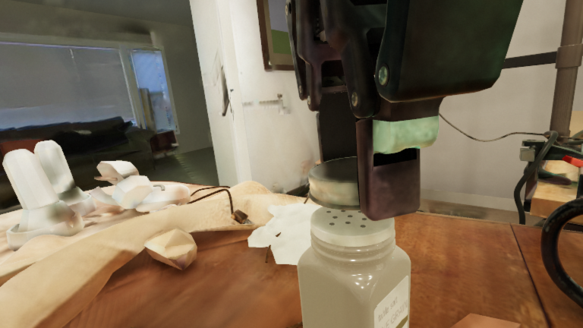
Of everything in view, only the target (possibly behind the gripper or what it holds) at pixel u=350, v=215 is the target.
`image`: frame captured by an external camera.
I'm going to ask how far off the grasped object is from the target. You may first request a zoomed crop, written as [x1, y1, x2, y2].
[250, 120, 450, 320]
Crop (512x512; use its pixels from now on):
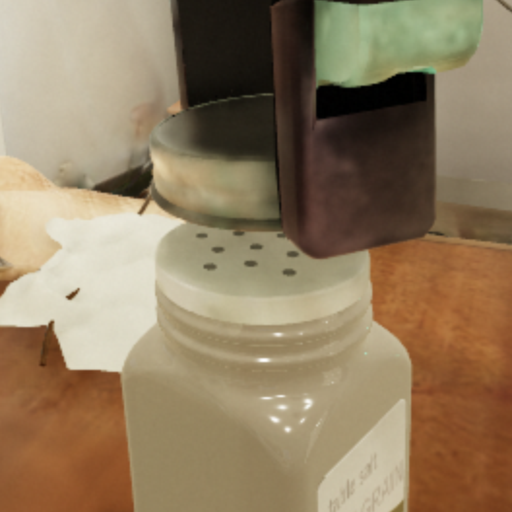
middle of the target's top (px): (258, 245)
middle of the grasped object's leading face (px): (272, 181)
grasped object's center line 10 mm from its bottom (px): (268, 128)
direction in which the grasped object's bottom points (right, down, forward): [0.13, 0.96, 0.25]
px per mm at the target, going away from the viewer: 2.3
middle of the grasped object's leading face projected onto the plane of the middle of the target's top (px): (275, 245)
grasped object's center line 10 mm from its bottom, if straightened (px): (270, 128)

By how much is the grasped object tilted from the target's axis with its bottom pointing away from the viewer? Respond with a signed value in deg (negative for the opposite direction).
+1

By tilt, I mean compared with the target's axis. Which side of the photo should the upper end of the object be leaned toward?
The right.

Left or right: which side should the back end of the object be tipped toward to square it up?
Right
